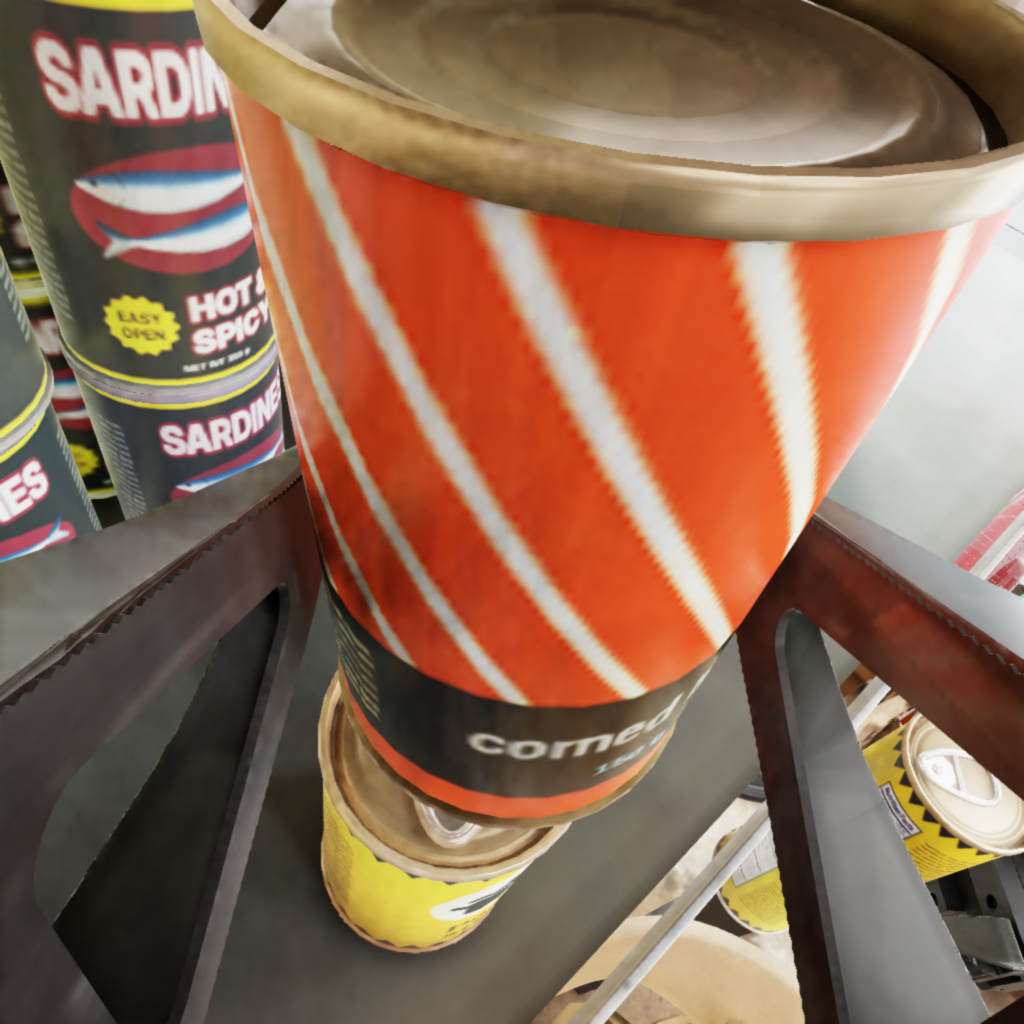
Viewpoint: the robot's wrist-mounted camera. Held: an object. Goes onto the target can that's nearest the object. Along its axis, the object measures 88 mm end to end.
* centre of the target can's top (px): [461, 725]
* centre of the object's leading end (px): [512, 652]
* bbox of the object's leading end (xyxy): [339, 520, 680, 829]
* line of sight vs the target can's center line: 23°
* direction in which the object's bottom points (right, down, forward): [-0.09, 0.63, 0.77]
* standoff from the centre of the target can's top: 33 mm
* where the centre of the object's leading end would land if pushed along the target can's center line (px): [478, 731]
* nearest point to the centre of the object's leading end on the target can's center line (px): [491, 644]
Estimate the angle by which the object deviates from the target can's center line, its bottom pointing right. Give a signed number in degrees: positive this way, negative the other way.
6
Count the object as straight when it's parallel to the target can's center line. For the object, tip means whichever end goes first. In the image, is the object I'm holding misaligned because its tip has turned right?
Yes
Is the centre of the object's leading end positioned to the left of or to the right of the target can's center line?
right
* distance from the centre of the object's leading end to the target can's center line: 3 mm
